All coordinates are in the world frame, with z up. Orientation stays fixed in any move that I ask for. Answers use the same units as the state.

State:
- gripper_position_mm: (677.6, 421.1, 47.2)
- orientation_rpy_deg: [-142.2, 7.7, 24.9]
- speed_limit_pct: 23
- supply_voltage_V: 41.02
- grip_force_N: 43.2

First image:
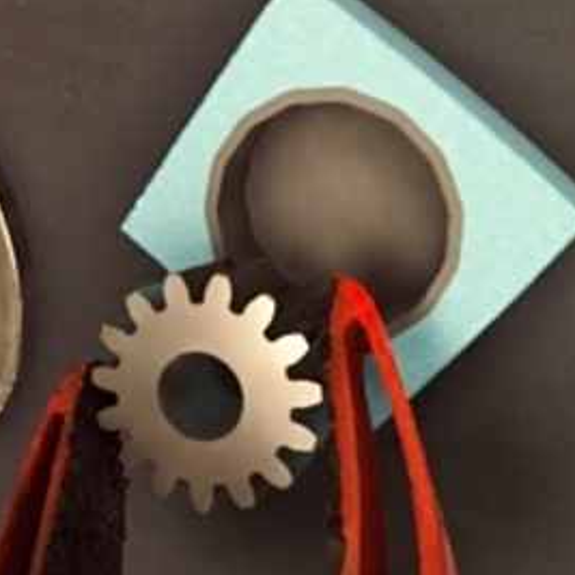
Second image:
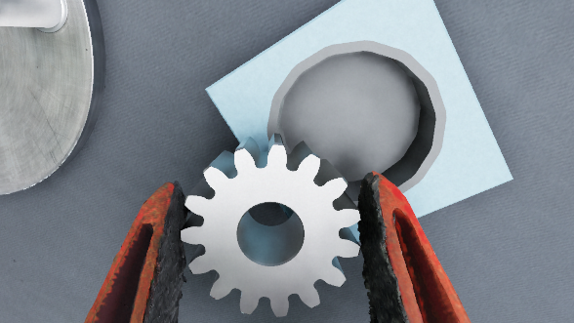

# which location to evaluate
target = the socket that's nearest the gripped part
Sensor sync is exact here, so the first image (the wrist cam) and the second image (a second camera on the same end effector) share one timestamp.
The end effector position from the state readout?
(677.6, 421.1, 47.2)
